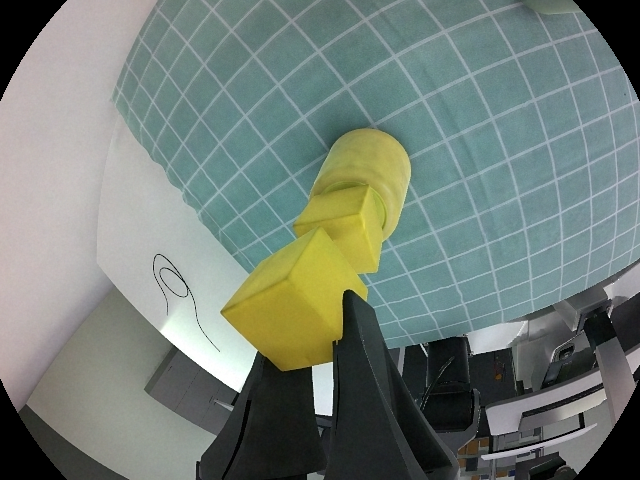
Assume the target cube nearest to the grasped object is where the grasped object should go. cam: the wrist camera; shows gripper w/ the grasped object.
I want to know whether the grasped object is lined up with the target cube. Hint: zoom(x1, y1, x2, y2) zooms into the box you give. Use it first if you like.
zoom(230, 130, 460, 360)
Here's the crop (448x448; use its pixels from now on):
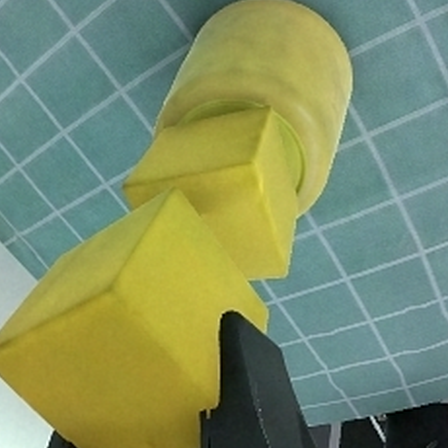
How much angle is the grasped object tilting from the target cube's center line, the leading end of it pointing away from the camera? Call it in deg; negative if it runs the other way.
9
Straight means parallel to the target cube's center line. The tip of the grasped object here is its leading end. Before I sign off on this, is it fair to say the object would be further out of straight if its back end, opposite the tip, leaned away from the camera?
No
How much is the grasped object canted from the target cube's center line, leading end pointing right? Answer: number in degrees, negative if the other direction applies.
0
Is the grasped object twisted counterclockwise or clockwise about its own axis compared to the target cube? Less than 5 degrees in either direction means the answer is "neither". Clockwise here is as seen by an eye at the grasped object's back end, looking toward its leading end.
counterclockwise
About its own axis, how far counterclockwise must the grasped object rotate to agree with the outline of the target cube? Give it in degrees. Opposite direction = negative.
-18
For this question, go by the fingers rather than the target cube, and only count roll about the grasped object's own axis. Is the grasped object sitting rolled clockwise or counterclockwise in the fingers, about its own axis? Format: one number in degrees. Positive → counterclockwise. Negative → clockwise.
2
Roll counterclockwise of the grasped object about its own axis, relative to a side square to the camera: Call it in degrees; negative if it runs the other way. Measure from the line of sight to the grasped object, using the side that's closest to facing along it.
-32
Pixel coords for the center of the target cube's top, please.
[205, 233]
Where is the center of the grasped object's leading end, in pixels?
[161, 283]
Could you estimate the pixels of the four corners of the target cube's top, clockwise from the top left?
[118, 186], [253, 161], [288, 279], [167, 288]
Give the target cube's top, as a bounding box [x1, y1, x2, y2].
[118, 161, 288, 288]
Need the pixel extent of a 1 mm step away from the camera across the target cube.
3.1
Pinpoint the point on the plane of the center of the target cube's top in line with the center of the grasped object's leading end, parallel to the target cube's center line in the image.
[187, 227]
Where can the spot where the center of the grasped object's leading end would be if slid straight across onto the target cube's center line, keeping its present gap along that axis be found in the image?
[181, 290]
